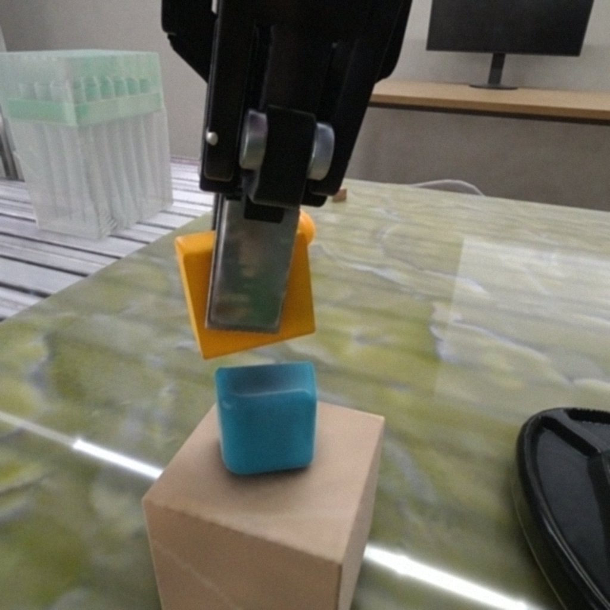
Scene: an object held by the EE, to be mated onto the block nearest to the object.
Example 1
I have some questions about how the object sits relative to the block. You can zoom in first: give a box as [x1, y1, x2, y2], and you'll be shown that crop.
[170, 280, 400, 510]
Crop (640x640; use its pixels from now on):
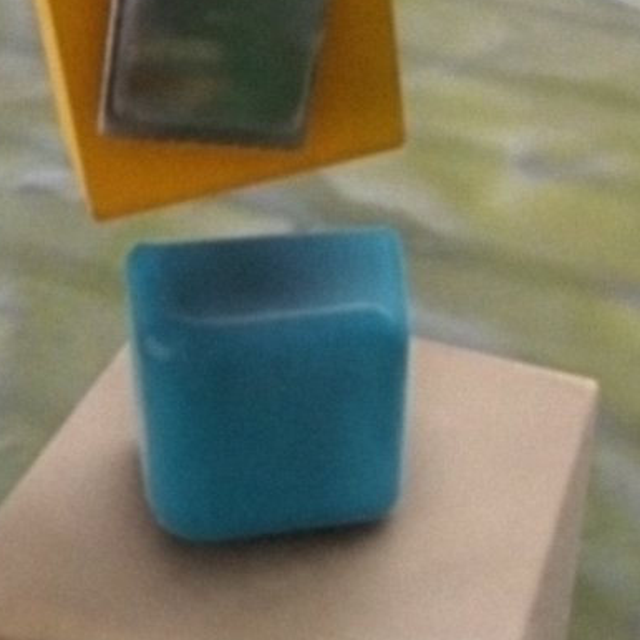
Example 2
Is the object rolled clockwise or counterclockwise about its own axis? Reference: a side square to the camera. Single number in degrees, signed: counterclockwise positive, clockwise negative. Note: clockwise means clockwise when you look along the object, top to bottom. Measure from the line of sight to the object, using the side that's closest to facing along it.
10
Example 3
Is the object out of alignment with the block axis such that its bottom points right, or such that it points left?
right
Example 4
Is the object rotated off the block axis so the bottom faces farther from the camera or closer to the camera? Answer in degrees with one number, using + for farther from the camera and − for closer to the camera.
-6
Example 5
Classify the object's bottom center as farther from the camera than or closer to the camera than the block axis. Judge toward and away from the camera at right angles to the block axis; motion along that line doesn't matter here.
farther
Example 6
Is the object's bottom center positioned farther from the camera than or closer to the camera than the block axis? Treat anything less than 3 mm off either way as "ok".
farther
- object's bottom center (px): (233, 153)
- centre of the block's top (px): (271, 277)
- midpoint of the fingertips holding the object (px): (188, 91)
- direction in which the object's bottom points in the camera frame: [0.10, 0.91, 0.40]
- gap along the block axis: 1.09 cm
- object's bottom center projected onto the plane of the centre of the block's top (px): (235, 236)
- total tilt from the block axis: 9°
